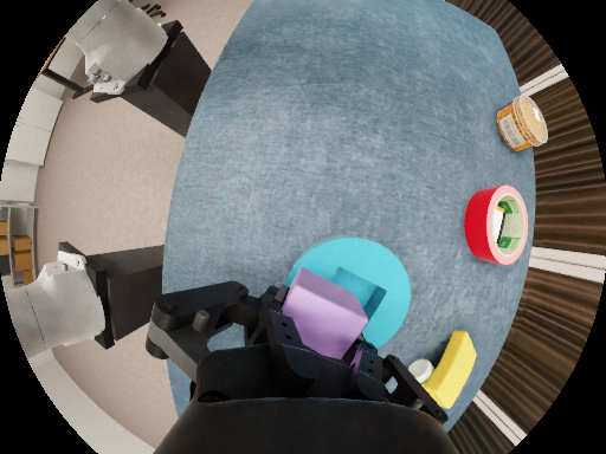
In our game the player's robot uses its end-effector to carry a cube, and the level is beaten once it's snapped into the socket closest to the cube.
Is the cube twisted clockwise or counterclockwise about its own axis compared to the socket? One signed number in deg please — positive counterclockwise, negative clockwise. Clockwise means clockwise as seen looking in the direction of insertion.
0
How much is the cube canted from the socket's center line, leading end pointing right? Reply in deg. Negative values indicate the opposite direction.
0
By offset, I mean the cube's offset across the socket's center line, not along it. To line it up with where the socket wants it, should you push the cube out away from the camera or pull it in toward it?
Push out
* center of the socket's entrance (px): (349, 304)
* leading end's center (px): (313, 306)
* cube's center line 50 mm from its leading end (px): (312, 337)
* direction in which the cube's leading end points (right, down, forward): [0.05, -0.02, 1.00]
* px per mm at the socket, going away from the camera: 1.0
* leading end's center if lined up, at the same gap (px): (352, 314)
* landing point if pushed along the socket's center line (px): (313, 297)
